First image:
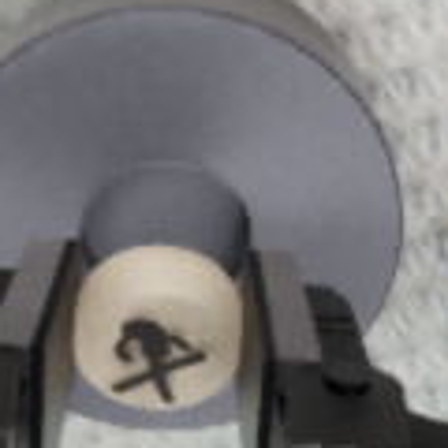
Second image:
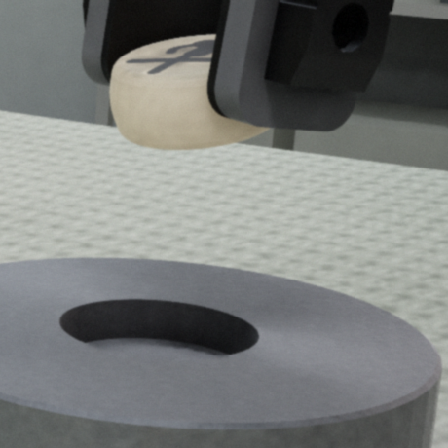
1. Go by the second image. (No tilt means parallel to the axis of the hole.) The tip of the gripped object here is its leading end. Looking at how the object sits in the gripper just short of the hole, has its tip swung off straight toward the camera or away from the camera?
Its tip has swung 8° away from the camera.

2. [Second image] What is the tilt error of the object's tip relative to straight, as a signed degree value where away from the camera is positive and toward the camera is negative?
+8°

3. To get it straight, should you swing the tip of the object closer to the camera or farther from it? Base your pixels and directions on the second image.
closer

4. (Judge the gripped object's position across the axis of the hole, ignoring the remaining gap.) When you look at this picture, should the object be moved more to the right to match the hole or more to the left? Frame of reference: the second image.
left

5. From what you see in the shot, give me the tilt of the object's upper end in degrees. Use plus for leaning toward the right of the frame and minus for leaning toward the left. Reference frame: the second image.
-10°

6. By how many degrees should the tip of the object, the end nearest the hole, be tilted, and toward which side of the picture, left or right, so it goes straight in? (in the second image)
10° to the left

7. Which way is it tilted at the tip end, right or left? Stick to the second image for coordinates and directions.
right

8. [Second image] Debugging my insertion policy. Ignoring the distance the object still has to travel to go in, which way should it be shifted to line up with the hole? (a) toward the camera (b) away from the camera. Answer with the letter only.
a
